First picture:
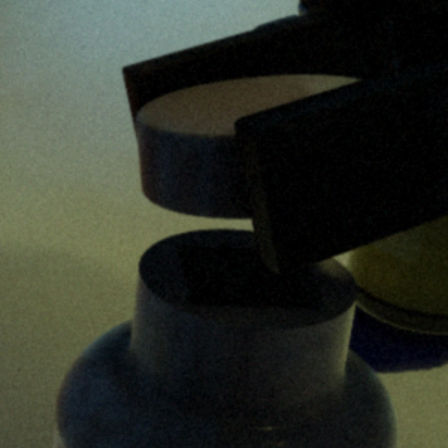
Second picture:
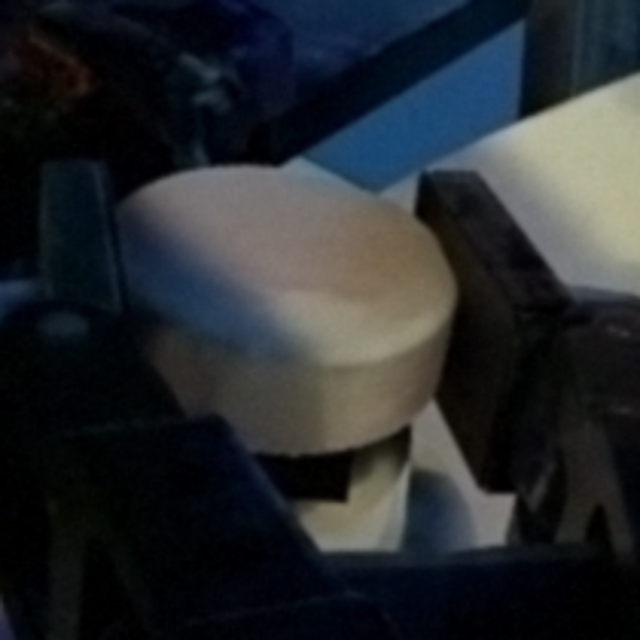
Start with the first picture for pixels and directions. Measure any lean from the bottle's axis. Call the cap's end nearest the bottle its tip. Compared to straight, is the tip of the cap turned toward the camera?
Yes

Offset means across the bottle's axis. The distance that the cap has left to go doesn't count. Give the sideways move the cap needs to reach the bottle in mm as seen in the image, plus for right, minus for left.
-2 mm

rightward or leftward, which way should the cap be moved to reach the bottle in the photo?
leftward

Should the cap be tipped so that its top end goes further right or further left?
right

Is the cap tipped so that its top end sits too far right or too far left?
left
